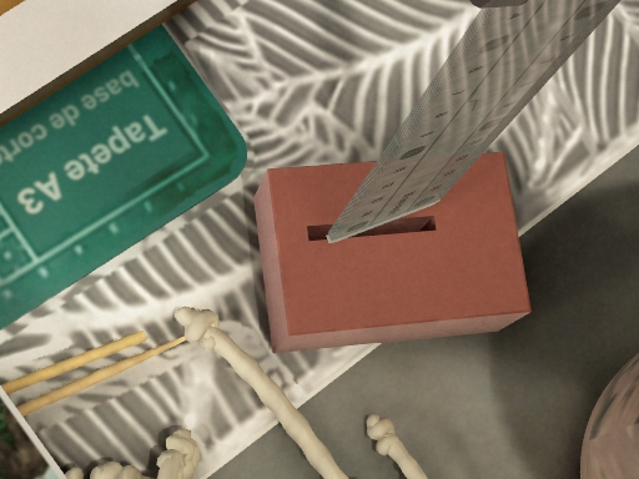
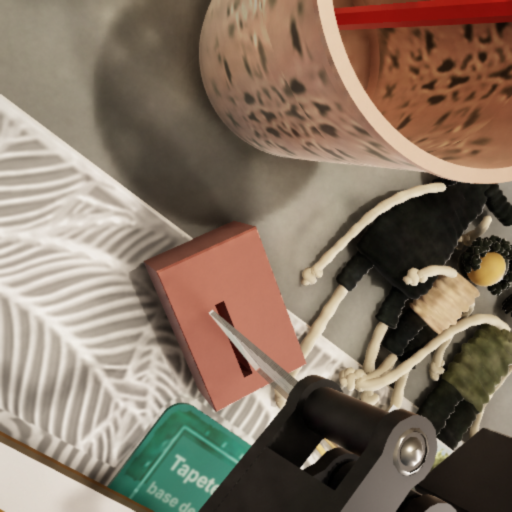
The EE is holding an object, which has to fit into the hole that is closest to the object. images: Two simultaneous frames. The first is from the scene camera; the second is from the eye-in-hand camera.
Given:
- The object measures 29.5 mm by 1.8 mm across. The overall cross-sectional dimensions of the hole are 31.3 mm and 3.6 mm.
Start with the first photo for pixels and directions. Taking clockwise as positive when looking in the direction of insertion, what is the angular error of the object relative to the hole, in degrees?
-16°
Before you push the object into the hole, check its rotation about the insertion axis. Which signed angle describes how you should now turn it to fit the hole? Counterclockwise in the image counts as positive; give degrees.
-16°
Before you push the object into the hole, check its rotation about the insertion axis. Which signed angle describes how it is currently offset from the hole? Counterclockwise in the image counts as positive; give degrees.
+16°
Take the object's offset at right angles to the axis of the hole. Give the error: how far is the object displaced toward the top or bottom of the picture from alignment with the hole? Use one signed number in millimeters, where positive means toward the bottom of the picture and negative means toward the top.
-1.2 mm
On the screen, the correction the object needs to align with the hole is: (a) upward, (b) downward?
(b) downward
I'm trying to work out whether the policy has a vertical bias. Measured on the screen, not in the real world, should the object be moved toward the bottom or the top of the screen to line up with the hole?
Bottom
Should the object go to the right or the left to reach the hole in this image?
The left
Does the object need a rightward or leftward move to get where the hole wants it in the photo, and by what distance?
Leftward, 1.7 mm
